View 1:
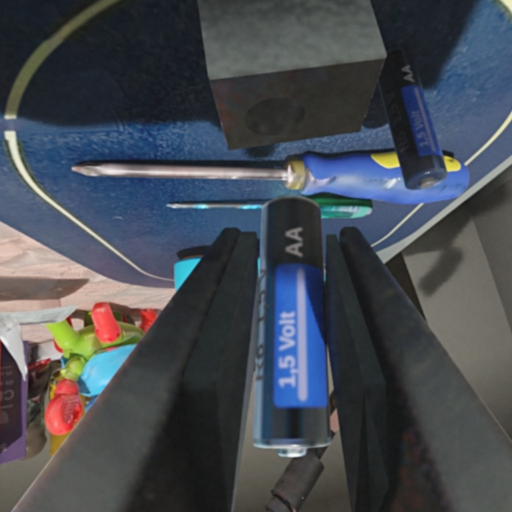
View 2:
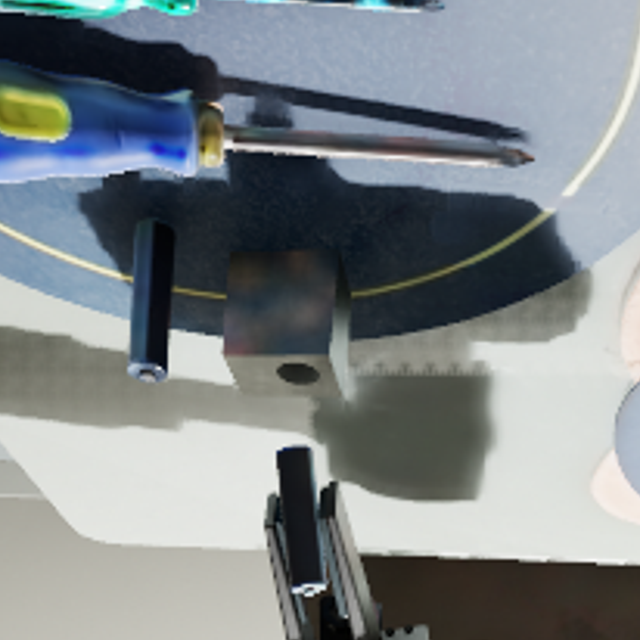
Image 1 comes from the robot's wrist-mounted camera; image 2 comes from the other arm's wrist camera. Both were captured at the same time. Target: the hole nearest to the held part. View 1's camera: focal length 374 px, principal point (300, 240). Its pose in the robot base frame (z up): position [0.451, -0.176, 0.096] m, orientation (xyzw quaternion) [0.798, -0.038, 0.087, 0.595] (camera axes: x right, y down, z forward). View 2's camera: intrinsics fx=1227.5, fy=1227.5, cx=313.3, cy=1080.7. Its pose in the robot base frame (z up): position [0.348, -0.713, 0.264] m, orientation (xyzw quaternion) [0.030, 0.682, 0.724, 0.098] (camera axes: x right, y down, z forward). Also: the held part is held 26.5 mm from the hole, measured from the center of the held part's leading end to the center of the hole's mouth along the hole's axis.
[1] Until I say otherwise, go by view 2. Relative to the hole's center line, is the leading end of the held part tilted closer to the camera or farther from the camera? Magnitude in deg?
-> Closer, 6 degrees
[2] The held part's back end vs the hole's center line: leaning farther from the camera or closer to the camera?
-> Farther
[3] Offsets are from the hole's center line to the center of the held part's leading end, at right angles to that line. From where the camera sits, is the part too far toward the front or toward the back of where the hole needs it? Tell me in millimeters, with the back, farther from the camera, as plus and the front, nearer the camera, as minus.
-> +1.3 mm
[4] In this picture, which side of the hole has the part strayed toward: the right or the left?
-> It has strayed toward the right.
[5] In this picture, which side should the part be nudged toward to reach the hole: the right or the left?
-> It should be nudged toward the left.
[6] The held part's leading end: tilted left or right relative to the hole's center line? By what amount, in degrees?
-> Left, 12 degrees
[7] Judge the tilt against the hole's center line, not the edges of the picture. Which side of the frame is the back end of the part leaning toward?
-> Right
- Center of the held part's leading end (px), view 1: (291, 209)
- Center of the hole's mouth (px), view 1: (275, 117)
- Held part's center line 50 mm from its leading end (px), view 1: (292, 452)
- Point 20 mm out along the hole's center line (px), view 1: (288, 187)
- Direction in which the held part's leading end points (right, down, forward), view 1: [-0.01, -0.90, 0.43]
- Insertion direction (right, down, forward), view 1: [-0.18, -0.94, 0.28]
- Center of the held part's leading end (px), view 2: (294, 450)
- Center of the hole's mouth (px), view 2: (298, 373)
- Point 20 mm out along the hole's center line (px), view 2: (293, 430)
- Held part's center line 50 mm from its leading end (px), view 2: (309, 592)
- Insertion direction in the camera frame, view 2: [0.09, -0.99, -0.07]
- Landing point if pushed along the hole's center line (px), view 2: (300, 375)
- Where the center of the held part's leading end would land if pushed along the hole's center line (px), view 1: (273, 114)
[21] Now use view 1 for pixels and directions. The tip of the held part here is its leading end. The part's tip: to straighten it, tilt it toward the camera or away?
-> Toward, by 10°.
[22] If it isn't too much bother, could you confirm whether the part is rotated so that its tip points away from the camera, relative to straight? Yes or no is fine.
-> Yes
